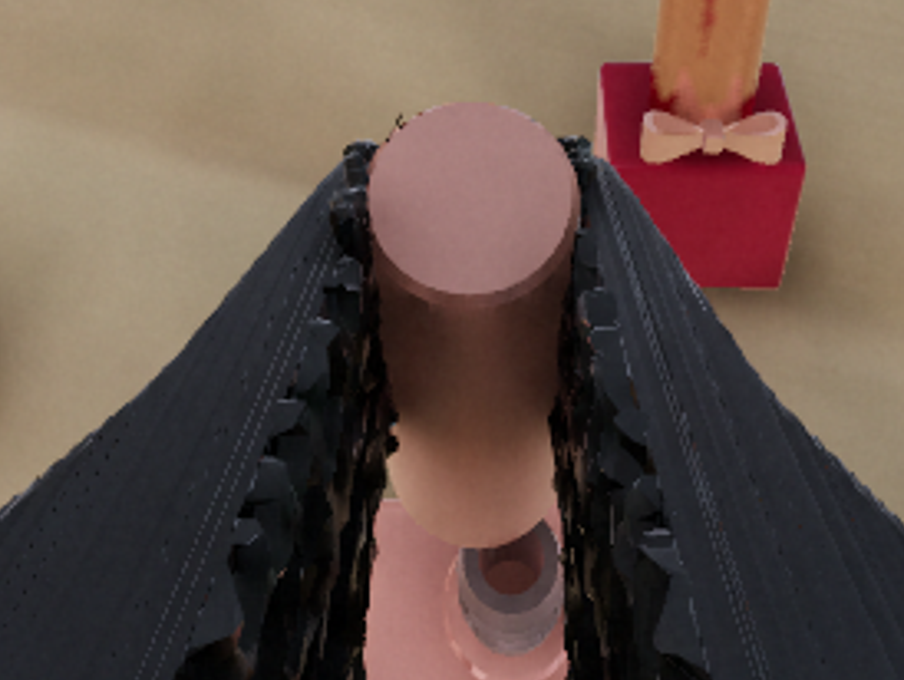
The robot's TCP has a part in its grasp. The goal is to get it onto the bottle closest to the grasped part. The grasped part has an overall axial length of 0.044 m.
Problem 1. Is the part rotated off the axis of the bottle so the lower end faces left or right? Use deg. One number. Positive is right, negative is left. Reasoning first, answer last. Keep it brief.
Lower end at [477, 439]
30 mm back along its center line: [472, 287]
If it were straight, that would be at [471, 247]
The difference has a component of 1.4 px right
At about 12.73 px/mm, that's 1.4 / 12.73 = 0.1 mm
Its top leans asin(0.1 / 30) = 0° that way
=> 0
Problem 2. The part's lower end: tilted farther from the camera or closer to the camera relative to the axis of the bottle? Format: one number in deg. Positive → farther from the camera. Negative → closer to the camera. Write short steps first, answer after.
Lower end at [477, 439]
30 mm back along its center line: [472, 287]
If it were straight, that would be at [471, 247]
The difference has a component of 39.2 px closer to the camera
At about 11.88 px/mm, that's 39.2 / 11.88 = 3.3 mm
Its top leans asin(3.3 / 30) = 6° that way, so its lower end points farther from the camera
=> +6
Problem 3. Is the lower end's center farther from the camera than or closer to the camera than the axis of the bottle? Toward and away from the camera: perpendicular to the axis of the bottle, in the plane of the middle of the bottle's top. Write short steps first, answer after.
Lower end at [477, 439], bottle at [510, 556]
Gap along the axis ≈ 20.5 mm
Pushed straight on, it lands at [481, 539]
Its miss has a component of 17.2 px farther from the camera
Scale that way ≈ 11.09 px/mm
Offset = 17.2 / 11.09 = 1.6 mm
=> farther
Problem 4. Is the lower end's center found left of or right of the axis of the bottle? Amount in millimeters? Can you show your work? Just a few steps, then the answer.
Lower end at [477, 439], bottle at [510, 556]
Gap along the axis ≈ 20.5 mm
Pushed straight on, it lands at [481, 539]
Its miss has a component of 29.5 px left
Scale that way ≈ 9.66 px/mm
Offset = 29.5 / 9.66 = 3.1 mm
=> left, 3.1 mm
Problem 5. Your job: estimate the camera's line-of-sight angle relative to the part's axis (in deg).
19 degrees
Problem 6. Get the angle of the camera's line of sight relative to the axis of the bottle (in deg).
21 degrees
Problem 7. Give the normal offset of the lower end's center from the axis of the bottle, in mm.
3.4 mm
